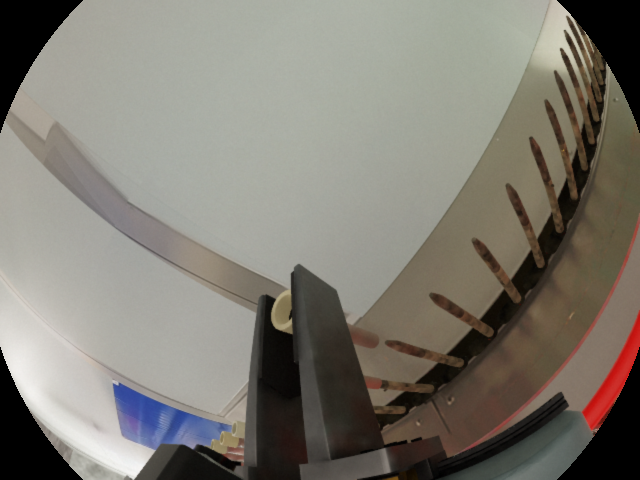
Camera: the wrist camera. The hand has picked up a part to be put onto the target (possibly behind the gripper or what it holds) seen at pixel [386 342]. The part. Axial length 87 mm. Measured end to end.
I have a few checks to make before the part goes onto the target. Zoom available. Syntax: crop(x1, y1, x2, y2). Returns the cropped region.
crop(310, 290, 410, 390)
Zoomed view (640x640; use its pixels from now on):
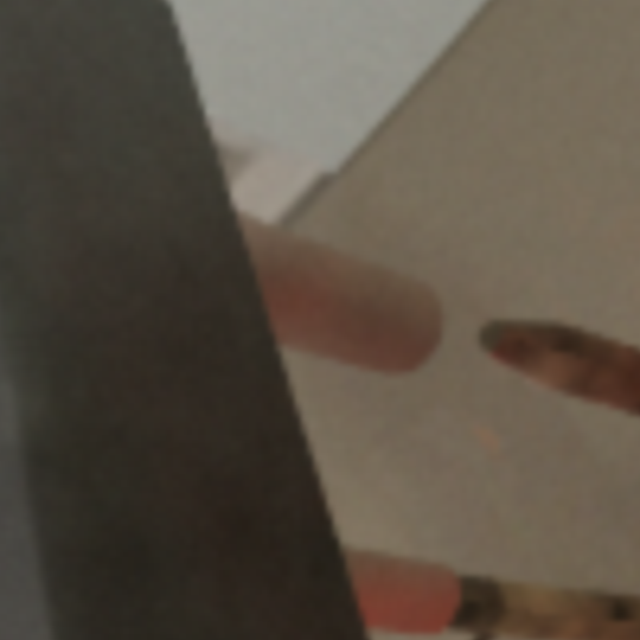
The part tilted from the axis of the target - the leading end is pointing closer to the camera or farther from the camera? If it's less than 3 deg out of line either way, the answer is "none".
farther
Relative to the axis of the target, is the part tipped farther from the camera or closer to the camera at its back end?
closer
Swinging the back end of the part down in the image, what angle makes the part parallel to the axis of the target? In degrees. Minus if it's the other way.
0
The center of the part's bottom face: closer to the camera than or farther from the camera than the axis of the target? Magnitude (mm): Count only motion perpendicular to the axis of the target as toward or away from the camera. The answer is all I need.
0.6 mm farther
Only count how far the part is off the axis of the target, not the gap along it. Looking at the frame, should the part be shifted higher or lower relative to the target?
Higher
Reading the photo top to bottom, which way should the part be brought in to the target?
Toward the top
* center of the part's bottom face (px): (399, 325)
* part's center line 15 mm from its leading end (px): (332, 304)
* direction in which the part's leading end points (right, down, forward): [0.66, 0.48, 0.58]
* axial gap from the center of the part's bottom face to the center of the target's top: 15.0 mm
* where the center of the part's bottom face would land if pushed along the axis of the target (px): (481, 351)
